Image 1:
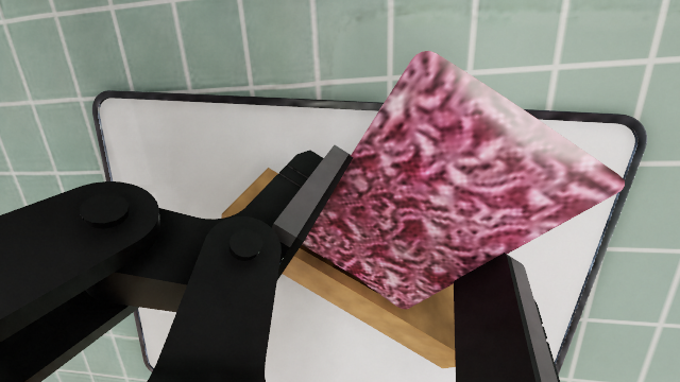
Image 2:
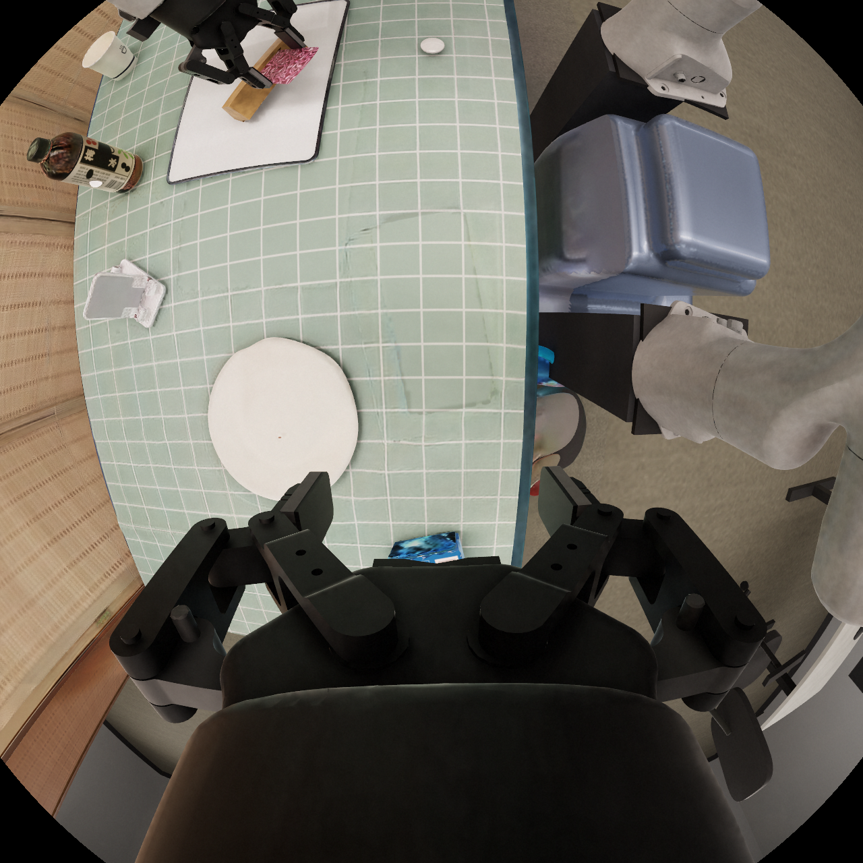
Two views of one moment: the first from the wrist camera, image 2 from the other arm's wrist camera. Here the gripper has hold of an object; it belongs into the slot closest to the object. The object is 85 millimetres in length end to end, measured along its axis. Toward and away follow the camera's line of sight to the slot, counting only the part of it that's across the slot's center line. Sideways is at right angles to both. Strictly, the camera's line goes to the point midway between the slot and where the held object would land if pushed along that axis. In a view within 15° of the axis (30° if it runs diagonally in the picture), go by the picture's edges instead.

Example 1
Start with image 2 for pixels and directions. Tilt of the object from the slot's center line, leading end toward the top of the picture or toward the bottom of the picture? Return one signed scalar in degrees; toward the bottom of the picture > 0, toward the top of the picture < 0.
-7
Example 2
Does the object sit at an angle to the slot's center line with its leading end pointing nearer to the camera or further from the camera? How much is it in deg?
1 degree nearer
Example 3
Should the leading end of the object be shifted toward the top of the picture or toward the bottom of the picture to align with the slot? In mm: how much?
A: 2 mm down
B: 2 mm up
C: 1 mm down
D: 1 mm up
B
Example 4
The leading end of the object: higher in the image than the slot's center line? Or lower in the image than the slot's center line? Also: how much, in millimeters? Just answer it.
2 mm lower
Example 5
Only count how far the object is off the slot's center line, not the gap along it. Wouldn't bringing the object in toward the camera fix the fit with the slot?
No
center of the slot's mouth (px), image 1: (338,265)
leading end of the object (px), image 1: (350,275)
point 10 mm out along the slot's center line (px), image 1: (346,256)
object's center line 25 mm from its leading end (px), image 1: (381,247)
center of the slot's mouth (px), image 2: (267,64)
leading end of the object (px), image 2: (264,66)
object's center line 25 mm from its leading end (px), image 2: (275,66)
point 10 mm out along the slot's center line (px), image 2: (271,63)
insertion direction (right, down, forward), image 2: [-0.76, -0.56, 0.33]
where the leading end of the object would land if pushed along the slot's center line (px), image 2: (263,66)
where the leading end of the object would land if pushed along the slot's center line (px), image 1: (348,277)
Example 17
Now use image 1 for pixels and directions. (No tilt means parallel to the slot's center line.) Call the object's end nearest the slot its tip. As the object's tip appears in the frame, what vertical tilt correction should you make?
Tip tilted up
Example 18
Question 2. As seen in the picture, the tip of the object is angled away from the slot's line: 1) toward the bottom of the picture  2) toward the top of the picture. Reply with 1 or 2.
1
